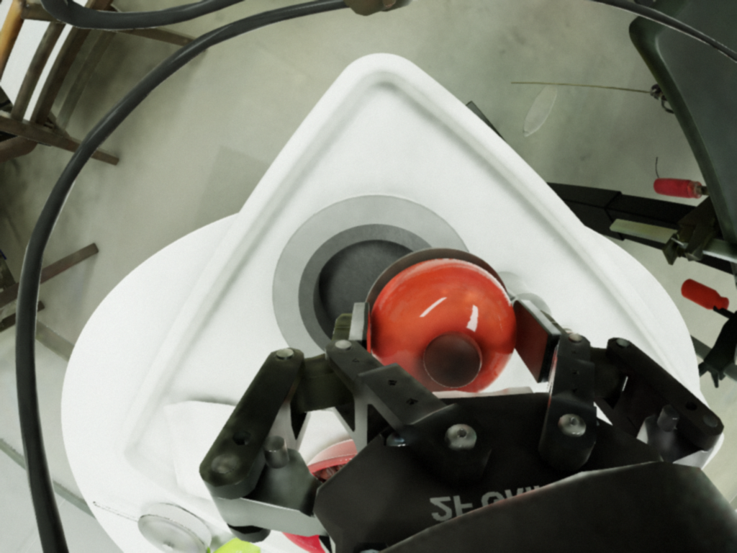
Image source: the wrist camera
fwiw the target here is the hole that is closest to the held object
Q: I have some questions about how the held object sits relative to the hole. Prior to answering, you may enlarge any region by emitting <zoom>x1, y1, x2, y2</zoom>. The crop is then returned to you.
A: <zoom>190, 60, 610, 480</zoom>
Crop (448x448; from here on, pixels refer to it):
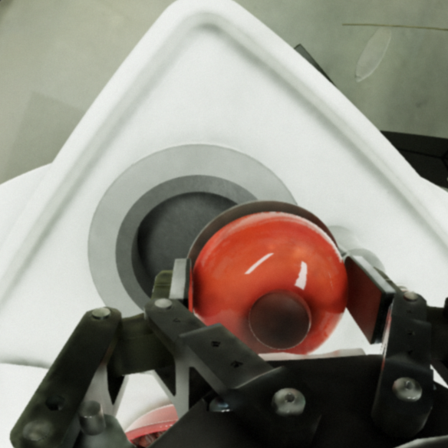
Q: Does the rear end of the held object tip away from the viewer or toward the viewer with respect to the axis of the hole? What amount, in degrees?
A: Away, 1°
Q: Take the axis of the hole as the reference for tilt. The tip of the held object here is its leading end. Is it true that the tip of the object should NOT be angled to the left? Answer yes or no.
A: no
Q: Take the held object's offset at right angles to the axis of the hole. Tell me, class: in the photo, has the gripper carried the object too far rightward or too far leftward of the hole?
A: It has carried it too far rightward.
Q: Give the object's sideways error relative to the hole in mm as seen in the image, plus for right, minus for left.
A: +29.6 mm
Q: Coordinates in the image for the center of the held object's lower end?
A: (263, 276)
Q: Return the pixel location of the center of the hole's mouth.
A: (197, 258)
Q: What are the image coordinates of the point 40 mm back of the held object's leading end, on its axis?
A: (280, 322)
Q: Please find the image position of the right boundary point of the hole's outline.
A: (262, 241)
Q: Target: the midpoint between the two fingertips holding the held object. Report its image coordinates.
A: (267, 273)
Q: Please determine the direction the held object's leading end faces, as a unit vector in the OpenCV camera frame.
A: [0.02, -0.30, 0.95]
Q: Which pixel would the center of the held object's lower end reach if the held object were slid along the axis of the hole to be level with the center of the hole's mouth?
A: (250, 246)
